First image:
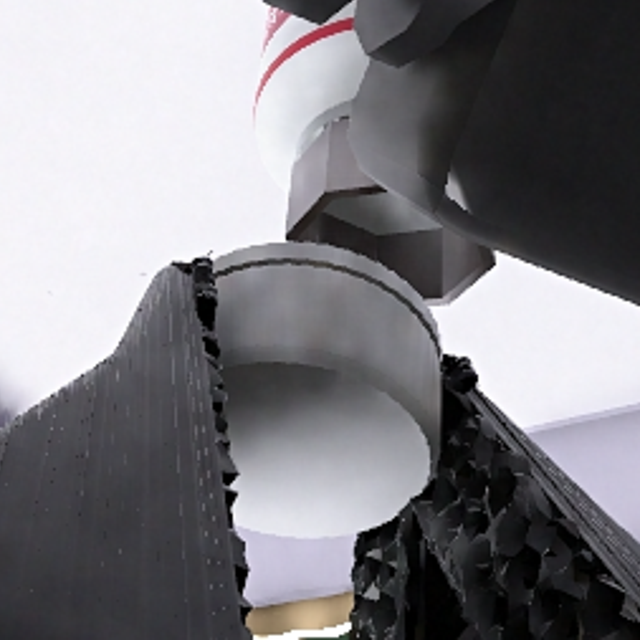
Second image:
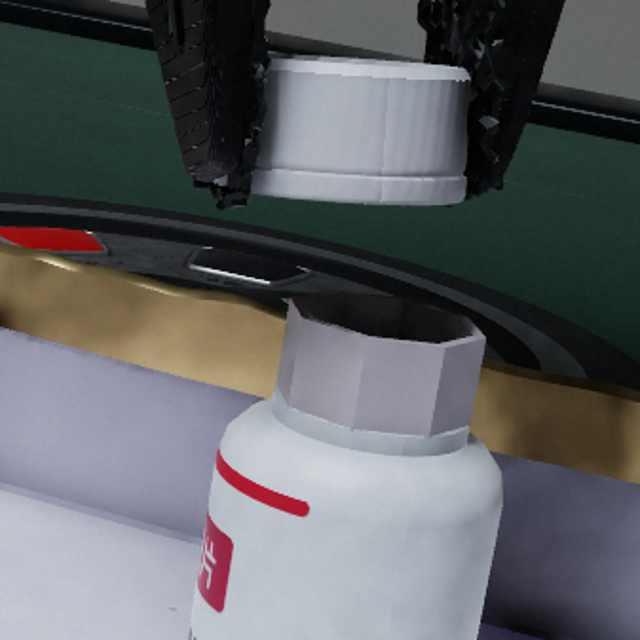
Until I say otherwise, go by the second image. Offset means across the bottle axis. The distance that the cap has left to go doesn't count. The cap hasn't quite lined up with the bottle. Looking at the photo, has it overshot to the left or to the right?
It has overshot to the left.
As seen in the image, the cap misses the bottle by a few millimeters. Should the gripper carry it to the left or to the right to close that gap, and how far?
To the right, 8.3 mm
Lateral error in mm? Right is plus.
-8.3 mm
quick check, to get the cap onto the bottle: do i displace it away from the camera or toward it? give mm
away from the camera, 4.5 mm
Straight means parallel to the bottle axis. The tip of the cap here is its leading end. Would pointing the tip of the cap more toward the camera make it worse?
Yes
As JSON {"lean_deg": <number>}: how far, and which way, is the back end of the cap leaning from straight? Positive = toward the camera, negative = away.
{"lean_deg": -6}
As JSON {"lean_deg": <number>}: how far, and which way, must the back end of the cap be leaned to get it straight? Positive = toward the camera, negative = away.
{"lean_deg": 6}
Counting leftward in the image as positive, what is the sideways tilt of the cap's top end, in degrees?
5°
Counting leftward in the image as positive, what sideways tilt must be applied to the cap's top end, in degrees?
-5°
